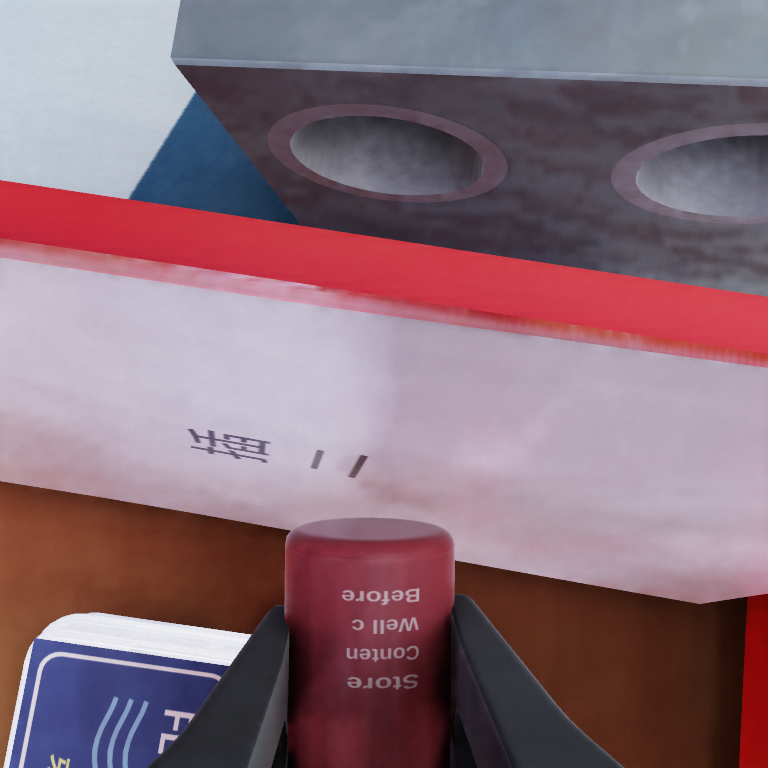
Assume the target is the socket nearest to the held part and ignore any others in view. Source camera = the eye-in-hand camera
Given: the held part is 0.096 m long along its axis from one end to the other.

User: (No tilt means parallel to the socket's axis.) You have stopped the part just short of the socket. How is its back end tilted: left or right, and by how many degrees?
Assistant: Right, 7.3°

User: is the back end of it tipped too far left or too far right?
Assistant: right

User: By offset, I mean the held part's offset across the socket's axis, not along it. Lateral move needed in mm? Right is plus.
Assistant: -4.5 mm

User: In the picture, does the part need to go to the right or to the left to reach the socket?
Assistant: It needs to go to the left.

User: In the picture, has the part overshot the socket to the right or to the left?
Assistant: It has overshot to the right.

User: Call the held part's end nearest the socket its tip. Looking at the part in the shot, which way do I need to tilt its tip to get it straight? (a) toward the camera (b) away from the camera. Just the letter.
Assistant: b
